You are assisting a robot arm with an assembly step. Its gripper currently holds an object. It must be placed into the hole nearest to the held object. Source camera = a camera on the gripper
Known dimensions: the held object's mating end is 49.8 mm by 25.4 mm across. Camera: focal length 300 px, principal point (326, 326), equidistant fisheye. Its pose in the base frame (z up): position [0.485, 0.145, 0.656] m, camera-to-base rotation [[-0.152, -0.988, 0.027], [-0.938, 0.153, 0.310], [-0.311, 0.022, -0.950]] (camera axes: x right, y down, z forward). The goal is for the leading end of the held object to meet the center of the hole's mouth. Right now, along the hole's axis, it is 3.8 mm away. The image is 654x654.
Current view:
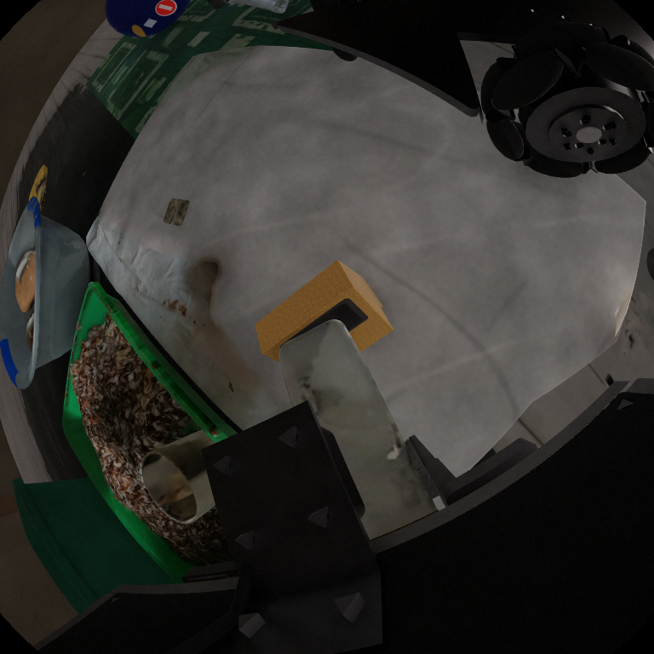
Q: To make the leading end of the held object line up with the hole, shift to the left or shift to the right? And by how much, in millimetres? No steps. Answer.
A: 9 mm right
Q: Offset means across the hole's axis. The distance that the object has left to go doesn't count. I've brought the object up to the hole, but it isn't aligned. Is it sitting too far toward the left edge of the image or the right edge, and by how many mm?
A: The left edge, 9 mm
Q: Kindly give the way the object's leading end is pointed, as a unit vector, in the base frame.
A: [0.77, 0.39, -0.50]
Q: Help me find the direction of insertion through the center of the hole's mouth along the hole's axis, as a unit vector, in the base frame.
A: [0.78, 0.37, -0.50]
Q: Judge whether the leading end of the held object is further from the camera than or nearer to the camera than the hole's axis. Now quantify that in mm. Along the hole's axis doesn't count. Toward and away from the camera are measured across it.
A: 2 mm nearer
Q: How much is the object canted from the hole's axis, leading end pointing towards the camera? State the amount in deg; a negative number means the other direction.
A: 0
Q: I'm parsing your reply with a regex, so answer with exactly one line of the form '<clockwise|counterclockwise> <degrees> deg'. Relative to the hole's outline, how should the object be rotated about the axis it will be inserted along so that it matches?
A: counterclockwise 14 deg
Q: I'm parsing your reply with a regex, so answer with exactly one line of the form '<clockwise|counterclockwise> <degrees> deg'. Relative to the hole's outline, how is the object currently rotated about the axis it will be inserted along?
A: clockwise 14 deg
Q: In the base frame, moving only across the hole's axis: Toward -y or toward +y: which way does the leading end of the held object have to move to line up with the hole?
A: -y
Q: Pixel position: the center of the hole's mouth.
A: (324, 332)
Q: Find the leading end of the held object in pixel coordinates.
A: (313, 339)
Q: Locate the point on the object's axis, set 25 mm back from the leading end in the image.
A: (324, 368)
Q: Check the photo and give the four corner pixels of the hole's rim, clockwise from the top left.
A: (284, 345), (343, 301), (363, 319), (307, 358)
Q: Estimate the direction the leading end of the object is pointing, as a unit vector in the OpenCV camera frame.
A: [-0.33, -0.72, 0.62]
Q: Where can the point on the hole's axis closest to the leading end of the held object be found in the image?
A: (325, 336)
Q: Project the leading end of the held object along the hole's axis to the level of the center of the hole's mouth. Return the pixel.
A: (311, 335)
